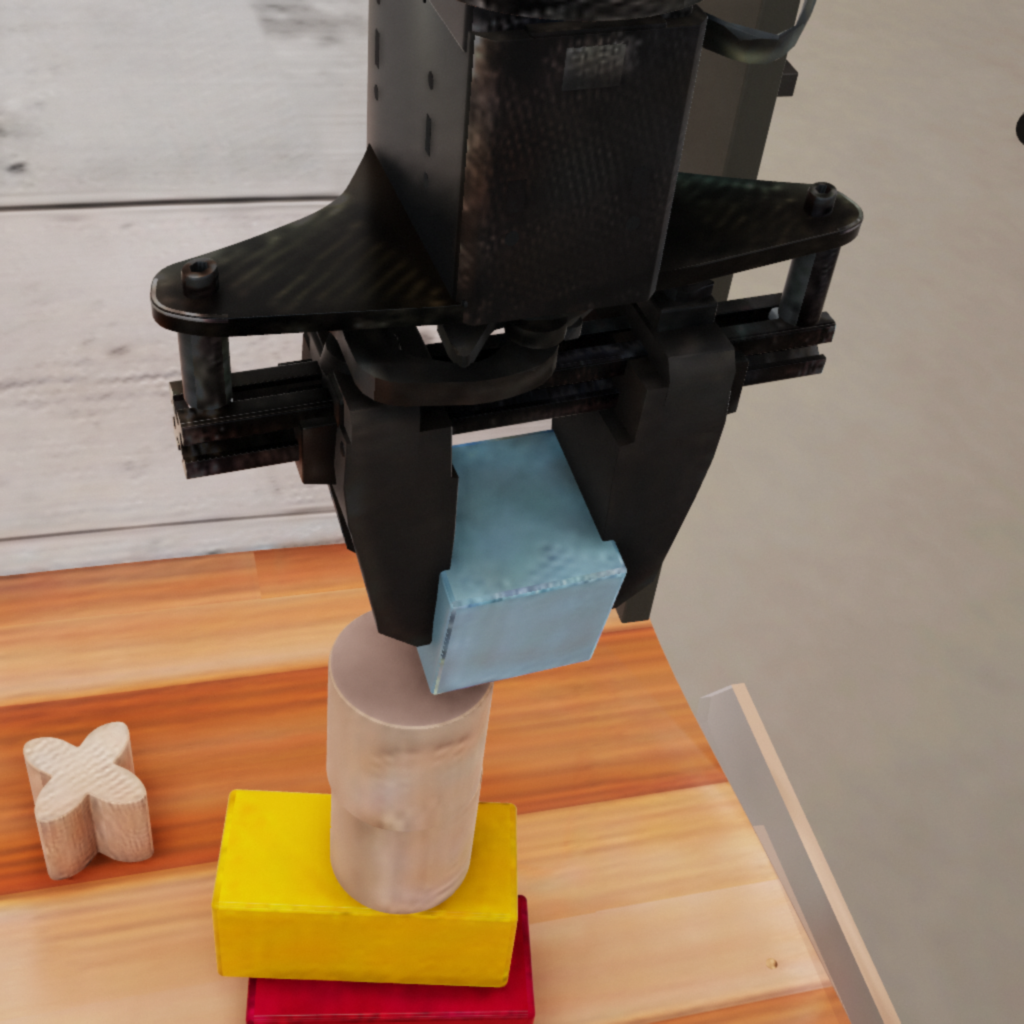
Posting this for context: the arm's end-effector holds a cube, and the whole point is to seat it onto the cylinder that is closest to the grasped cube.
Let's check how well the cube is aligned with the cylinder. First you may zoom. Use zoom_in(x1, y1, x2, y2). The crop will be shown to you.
zoom_in(200, 230, 730, 760)
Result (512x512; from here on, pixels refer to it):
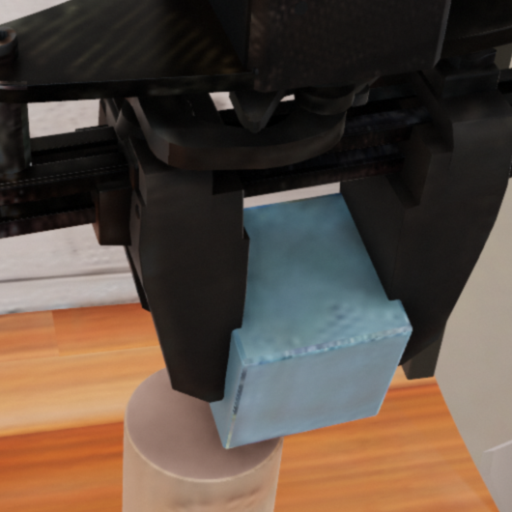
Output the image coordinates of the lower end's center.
(277, 363)
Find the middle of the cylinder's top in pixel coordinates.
(205, 417)
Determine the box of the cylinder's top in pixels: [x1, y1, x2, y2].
[124, 358, 284, 480]
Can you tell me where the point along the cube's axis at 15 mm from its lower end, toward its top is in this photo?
(288, 316)
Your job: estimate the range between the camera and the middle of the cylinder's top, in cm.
24.3 cm
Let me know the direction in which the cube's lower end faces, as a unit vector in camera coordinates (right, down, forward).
[-0.15, 0.59, 0.80]
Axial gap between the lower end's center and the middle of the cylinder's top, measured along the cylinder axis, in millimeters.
8.0 mm
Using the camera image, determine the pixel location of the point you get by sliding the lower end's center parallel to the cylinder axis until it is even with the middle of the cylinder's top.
(273, 392)
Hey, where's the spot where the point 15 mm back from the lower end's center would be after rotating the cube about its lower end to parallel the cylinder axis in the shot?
(284, 303)
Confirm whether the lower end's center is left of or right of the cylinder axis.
Right
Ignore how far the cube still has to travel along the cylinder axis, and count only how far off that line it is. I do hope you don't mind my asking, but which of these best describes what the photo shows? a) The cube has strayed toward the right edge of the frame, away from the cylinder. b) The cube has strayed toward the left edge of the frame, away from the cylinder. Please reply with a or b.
a
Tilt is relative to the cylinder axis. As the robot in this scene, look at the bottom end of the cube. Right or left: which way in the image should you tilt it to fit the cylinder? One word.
right
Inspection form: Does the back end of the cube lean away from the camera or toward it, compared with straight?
The back end leans 10.9° toward the camera.
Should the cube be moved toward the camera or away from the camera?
toward the camera
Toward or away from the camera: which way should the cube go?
Toward the camera
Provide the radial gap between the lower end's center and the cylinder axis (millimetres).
14.1
